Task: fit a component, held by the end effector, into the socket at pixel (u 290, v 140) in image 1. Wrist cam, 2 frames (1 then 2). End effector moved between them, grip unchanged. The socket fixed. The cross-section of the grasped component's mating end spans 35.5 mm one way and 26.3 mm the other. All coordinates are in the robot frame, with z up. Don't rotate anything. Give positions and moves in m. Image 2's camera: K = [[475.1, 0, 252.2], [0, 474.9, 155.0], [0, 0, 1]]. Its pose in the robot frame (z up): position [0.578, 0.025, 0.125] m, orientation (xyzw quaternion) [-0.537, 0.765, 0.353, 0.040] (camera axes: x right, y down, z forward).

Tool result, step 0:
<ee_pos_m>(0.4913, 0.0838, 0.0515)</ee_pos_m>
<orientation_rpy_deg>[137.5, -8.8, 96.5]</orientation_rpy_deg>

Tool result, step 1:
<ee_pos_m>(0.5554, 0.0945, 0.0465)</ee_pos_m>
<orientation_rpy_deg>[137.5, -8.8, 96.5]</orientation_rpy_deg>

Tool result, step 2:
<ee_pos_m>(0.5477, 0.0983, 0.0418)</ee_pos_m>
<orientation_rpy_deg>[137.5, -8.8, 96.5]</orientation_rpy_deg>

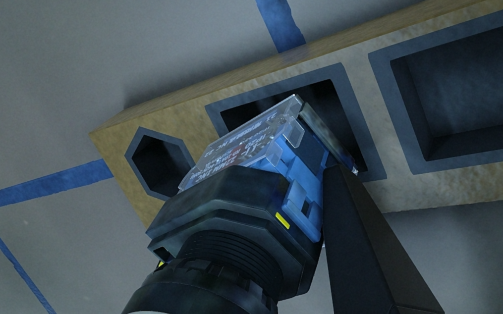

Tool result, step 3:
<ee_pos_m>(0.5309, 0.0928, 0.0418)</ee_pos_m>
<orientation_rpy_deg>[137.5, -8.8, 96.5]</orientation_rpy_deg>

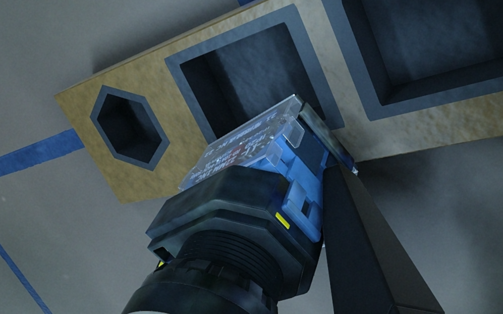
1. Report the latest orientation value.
[137.5, -8.8, 96.5]

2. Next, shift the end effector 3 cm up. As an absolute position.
(0.5309, 0.0928, 0.0718)

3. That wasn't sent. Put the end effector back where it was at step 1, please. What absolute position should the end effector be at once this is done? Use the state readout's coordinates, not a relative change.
(0.5554, 0.0945, 0.0465)
